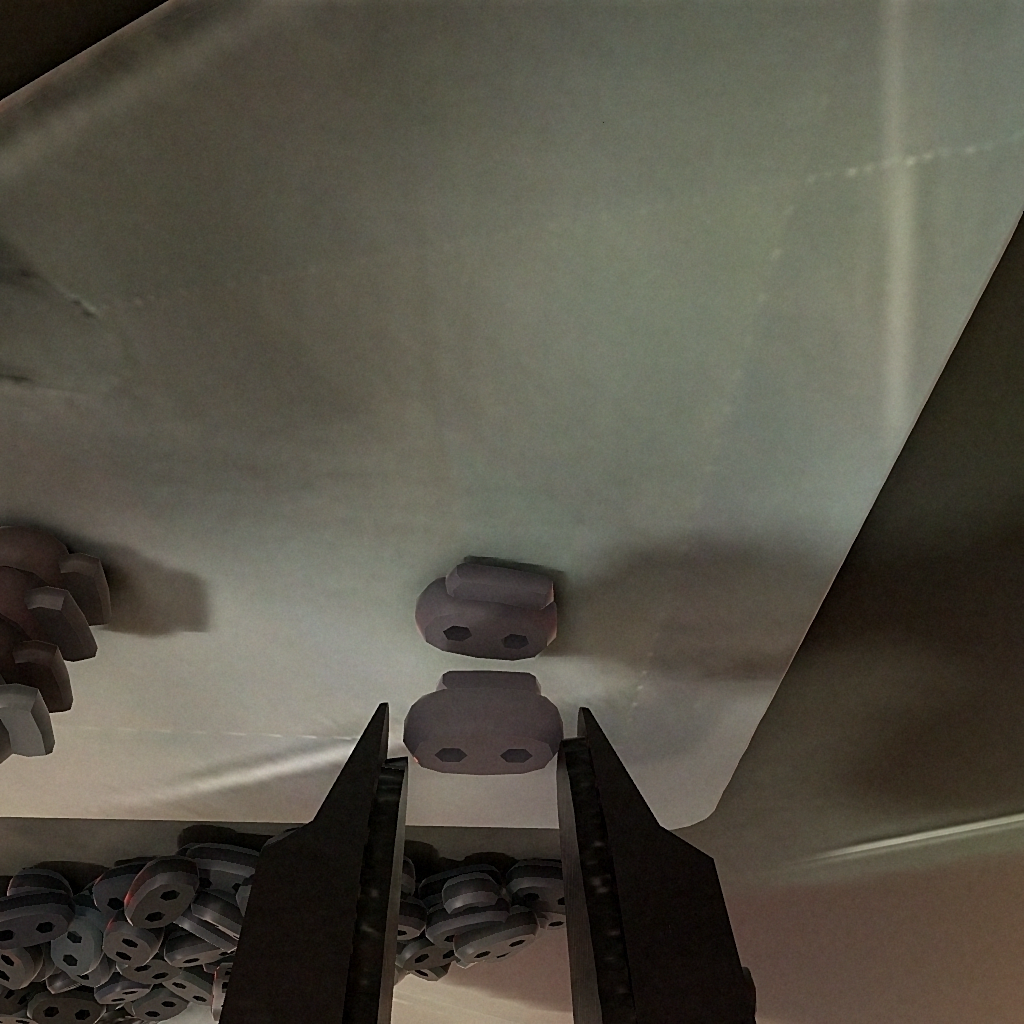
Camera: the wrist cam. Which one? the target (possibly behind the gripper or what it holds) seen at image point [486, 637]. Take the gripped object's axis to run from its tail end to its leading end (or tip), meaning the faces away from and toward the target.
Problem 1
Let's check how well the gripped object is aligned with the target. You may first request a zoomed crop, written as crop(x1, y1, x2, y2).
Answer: crop(360, 530, 620, 790)
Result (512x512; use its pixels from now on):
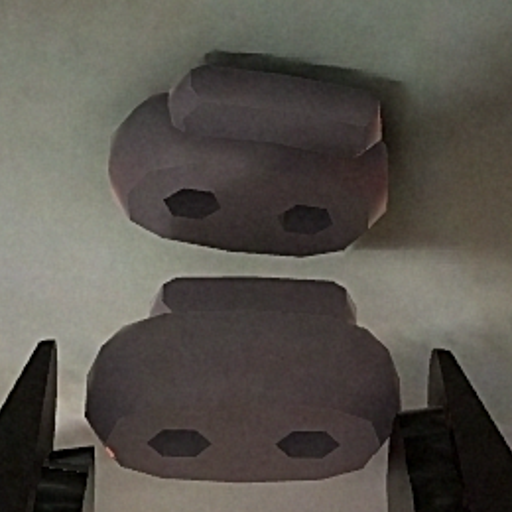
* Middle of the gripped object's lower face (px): [244, 352]
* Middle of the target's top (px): [248, 211]
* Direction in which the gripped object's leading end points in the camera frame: [-0.01, -0.76, 0.65]
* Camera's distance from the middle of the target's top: 15.3 cm
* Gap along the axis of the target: 13.4 mm
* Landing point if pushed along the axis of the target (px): [246, 197]

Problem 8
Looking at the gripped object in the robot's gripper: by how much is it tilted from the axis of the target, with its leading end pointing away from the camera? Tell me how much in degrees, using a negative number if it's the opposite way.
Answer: 1

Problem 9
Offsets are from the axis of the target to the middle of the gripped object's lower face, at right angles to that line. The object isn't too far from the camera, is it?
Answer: No, it isn't.

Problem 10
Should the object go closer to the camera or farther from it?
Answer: Farther
